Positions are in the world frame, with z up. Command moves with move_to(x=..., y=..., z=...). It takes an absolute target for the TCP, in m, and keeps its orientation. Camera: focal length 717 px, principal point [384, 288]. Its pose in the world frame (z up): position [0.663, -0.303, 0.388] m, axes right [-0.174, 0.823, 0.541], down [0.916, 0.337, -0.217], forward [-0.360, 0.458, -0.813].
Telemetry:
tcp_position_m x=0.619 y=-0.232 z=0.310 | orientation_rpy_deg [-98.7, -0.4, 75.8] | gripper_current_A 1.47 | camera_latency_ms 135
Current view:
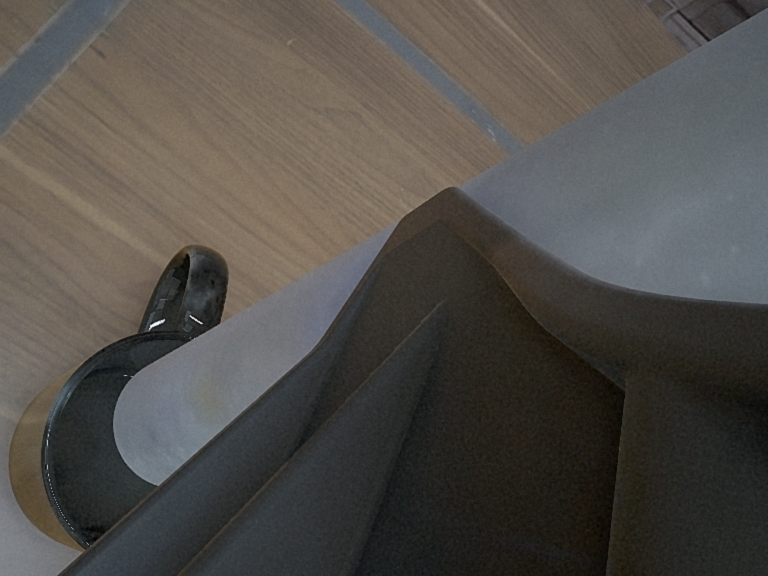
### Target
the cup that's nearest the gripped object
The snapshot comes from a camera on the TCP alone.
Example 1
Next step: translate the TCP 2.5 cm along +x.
move_to(x=0.644, y=-0.232, z=0.310)

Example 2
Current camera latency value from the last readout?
135 ms
